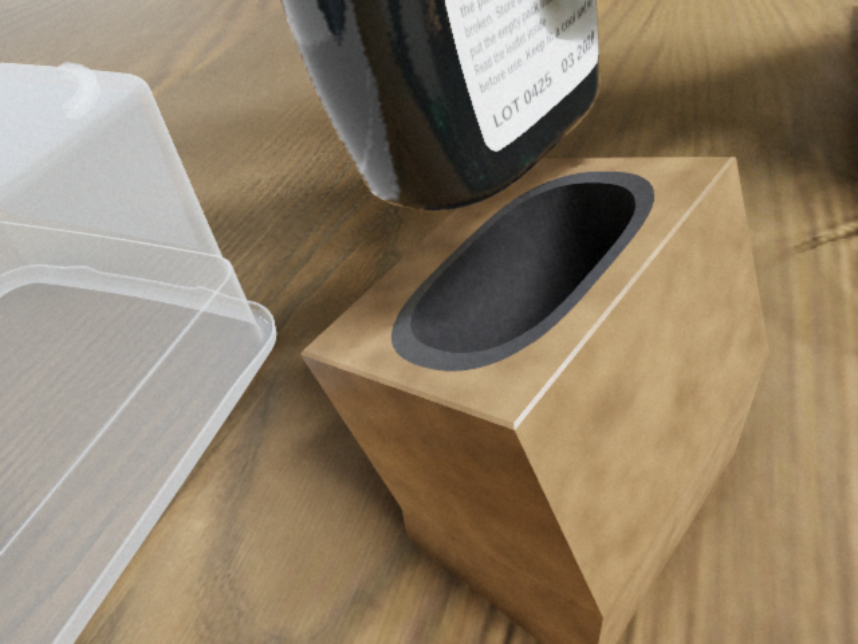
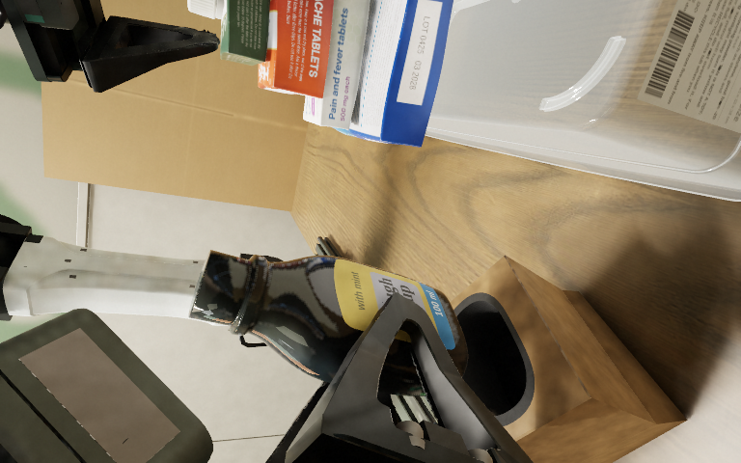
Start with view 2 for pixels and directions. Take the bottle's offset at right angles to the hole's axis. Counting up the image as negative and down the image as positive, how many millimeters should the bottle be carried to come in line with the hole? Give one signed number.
-2 mm
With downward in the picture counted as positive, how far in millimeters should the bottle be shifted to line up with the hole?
-2 mm
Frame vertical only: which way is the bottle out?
Toward the bottom
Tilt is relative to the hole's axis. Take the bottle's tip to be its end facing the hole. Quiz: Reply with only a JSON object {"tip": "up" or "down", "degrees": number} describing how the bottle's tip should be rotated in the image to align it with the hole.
{"tip": "down", "degrees": 7}
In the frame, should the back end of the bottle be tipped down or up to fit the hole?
up
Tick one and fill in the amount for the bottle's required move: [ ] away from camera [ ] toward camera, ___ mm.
Toward camera, 3 mm
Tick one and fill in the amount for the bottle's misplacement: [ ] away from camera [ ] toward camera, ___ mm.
Away from camera, 3 mm
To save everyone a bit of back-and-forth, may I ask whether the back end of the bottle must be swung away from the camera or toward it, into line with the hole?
Toward
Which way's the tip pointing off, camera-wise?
Toward the camera.
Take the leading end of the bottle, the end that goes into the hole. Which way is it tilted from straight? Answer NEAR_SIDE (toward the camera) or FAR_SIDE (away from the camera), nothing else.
NEAR_SIDE
